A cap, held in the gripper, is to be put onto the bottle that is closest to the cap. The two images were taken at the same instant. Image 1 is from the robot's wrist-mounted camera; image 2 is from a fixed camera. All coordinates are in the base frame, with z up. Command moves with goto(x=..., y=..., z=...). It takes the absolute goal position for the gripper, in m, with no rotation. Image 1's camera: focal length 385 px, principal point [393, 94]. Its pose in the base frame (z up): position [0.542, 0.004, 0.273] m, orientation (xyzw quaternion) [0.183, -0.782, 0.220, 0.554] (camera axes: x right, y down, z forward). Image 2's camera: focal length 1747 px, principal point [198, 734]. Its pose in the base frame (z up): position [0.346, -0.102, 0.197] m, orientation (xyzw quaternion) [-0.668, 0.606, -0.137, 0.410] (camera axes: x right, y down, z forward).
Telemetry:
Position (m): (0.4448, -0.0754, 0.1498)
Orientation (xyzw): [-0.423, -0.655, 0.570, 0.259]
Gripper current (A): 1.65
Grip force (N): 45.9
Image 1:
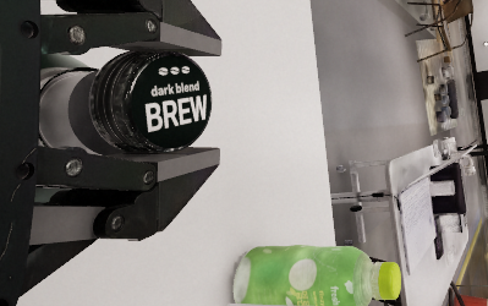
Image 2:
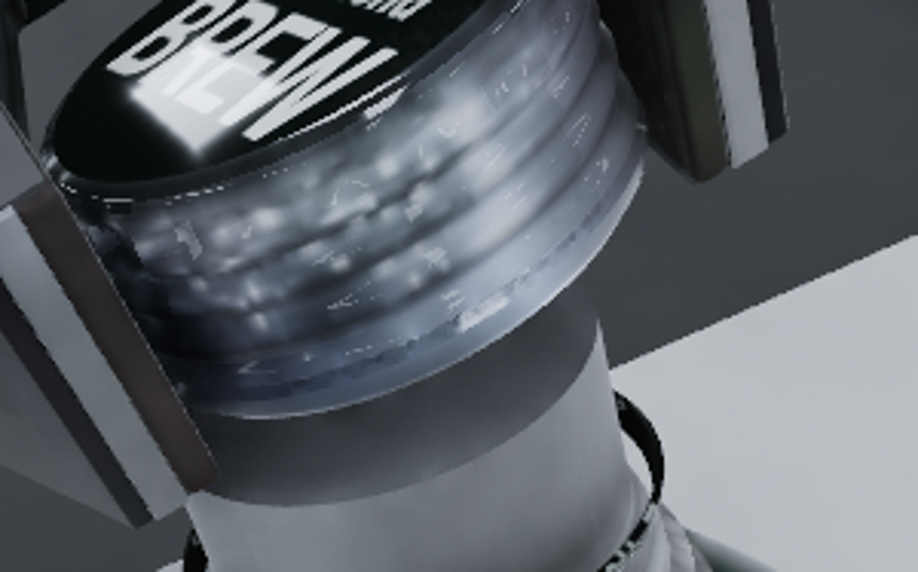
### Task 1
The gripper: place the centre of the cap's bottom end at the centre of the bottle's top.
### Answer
goto(x=0.4451, y=-0.0719, z=0.1406)
